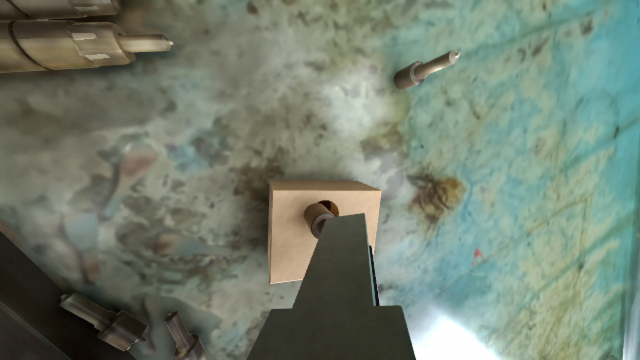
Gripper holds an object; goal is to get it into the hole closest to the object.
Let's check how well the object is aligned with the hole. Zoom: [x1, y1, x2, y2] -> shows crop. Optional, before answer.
[270, 170, 370, 270]
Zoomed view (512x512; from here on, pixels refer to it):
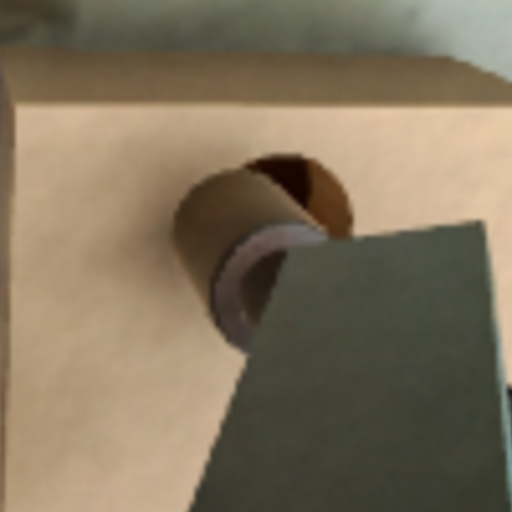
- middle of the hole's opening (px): (277, 232)
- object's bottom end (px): (231, 229)
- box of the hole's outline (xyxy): [197, 154, 353, 309]
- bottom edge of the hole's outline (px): (276, 309)
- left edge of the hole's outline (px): (197, 241)
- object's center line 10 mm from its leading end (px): (258, 263)
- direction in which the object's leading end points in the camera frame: [-0.29, -0.17, 0.94]
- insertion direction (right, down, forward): [-0.28, -0.18, 0.94]
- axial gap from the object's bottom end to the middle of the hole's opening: 0.3 mm
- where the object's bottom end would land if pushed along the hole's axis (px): (231, 228)
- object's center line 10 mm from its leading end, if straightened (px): (257, 263)
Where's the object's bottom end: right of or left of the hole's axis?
left
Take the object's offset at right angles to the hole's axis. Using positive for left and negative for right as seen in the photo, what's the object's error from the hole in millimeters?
+5.3 mm
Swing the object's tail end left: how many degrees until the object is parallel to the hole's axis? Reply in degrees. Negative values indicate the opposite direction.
1
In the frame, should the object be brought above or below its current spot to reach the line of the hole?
Below
